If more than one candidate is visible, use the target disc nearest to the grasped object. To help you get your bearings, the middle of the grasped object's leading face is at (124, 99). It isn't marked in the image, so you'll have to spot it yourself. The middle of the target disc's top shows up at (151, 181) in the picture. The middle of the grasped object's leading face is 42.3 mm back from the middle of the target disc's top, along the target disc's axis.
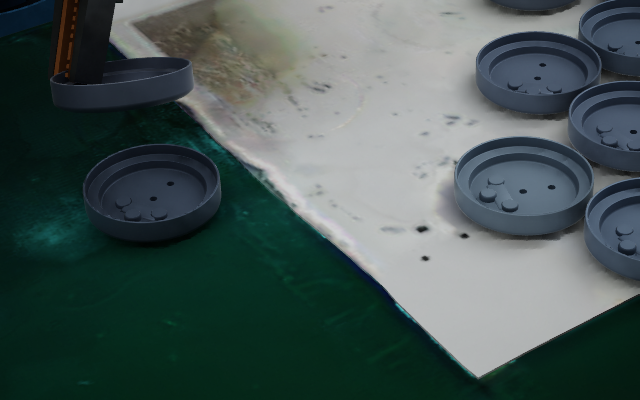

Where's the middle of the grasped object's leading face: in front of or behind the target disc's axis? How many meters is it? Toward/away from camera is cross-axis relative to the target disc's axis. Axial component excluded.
Behind, 0.0068 m
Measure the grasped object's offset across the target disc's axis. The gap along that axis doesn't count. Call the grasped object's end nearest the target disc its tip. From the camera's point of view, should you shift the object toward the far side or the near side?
The near side
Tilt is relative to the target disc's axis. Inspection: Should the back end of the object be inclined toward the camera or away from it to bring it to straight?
The back end should be inclined 21° toward the camera.
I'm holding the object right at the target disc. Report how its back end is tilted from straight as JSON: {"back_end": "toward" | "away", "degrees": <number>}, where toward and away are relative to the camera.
{"back_end": "away", "degrees": 21}
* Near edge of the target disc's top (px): (156, 222)
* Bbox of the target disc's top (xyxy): [82, 143, 219, 222]
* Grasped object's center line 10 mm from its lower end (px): (122, 77)
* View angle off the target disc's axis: 55°
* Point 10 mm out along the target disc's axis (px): (149, 164)
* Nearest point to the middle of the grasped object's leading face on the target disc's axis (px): (141, 105)
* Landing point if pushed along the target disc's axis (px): (135, 175)
